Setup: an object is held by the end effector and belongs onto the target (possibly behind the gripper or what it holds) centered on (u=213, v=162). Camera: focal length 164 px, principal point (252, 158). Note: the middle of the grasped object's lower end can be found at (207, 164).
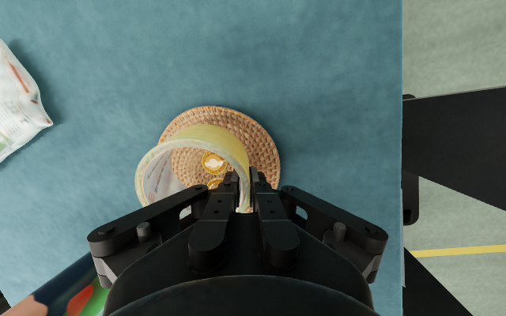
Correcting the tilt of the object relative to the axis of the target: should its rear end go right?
no
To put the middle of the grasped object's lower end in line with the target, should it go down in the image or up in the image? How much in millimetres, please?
down, 1 mm
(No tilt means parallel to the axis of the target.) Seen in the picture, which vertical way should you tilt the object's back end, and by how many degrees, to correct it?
Up, 9°
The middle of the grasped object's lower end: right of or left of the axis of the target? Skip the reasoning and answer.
left
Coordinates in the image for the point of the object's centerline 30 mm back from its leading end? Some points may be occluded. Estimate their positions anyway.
(201, 178)
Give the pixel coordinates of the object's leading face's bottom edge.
(211, 198)
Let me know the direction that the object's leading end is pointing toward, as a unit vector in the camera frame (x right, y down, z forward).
[-0.05, -0.39, 0.92]
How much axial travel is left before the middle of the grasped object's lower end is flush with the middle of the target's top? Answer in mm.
Hard to tell at this size: roughly 0 to 17 mm. A closer look would help.
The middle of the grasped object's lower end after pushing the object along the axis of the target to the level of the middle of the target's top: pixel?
(211, 162)
